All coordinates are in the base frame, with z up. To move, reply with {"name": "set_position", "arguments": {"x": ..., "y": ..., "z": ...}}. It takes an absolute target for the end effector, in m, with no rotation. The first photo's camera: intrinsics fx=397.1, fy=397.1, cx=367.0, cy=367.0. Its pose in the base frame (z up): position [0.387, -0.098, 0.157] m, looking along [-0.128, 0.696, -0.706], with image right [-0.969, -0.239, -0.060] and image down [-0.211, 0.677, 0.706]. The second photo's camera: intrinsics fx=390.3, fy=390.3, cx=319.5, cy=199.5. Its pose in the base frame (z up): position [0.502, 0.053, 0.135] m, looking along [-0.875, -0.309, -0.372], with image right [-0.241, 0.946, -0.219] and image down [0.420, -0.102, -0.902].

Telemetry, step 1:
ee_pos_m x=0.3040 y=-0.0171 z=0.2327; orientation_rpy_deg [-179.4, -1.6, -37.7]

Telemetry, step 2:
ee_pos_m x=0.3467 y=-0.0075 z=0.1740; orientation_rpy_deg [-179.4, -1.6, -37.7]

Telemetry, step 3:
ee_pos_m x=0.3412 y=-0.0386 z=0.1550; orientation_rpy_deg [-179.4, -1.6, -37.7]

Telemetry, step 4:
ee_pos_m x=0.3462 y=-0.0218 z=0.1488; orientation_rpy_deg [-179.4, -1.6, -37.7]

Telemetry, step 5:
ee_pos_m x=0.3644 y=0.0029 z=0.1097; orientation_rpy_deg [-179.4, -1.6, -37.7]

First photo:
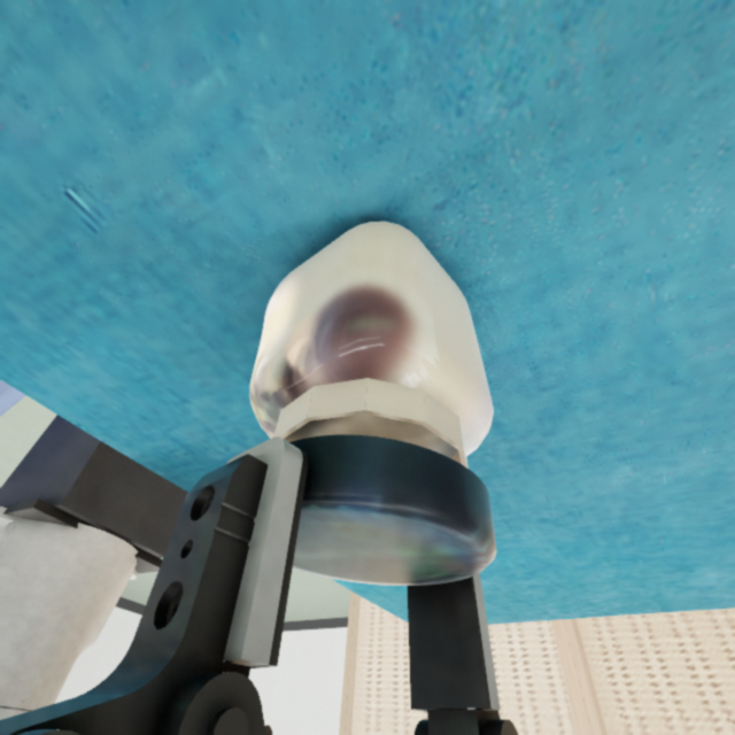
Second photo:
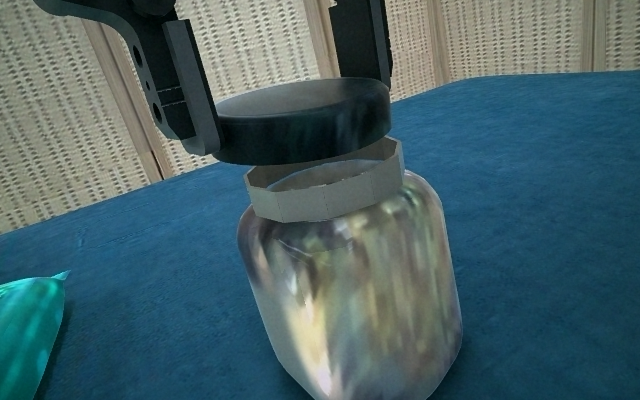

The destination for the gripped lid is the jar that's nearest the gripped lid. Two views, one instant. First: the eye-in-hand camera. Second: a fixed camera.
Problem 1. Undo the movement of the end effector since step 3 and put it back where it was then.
{"name": "set_position", "arguments": {"x": 0.3412, "y": -0.0386, "z": 0.1550}}
